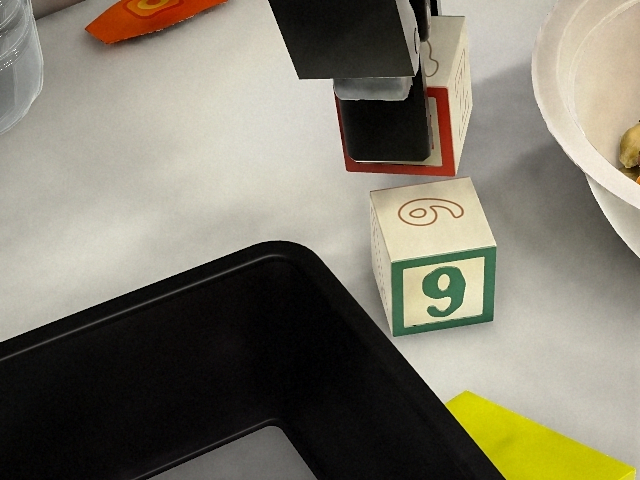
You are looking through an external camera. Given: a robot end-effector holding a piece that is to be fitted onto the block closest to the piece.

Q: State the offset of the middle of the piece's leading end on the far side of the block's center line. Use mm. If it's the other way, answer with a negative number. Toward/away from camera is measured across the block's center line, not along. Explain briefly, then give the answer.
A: Bottom at [410, 137], block at [431, 217]
Gap along the axis ≈ 24.7 mm
Pushed straight on, it lands at [411, 206]
Its miss has a component of 11.1 px further from the camera
Scale that way ≈ 2.37 px/mm
Offset = 11.1 / 2.37 = 4.7 mm
Answer: 4.7
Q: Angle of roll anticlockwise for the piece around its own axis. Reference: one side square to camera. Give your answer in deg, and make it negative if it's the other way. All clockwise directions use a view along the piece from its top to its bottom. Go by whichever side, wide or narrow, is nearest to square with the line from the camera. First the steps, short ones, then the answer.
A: Across its bottom, its midline runs from [357, 135] to [464, 139]
Square to the camera, that would run from [356, 144] to [465, 131]
So it's rolled about 14° clockwise
Answer: -14
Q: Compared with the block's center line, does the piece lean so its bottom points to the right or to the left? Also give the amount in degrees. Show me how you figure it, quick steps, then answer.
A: Bottom at [410, 137]
10 mm back along its center line: [407, 108]
If it were straight, that would be at [410, 108]
The difference has a component of 3.1 px to the left
At about 3.78 px/mm, that's 3.1 / 3.78 = 0.8 mm
Its top leans asin(0.8 / 10) = 5° that way, so its bottom points to the right
Answer: right, 5°
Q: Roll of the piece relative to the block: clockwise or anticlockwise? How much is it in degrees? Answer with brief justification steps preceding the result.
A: Across its bottom, its midline runs from [357, 135] to [464, 139]
Matched to the block, that would run from [357, 149] to [463, 126]
So it's rolled about 22° clockwise
Answer: clockwise, 22°
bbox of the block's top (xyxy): [368, 174, 498, 262]
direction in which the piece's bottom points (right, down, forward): [0.13, 0.72, 0.68]
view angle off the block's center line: 48°
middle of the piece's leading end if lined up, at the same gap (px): [431, 148]
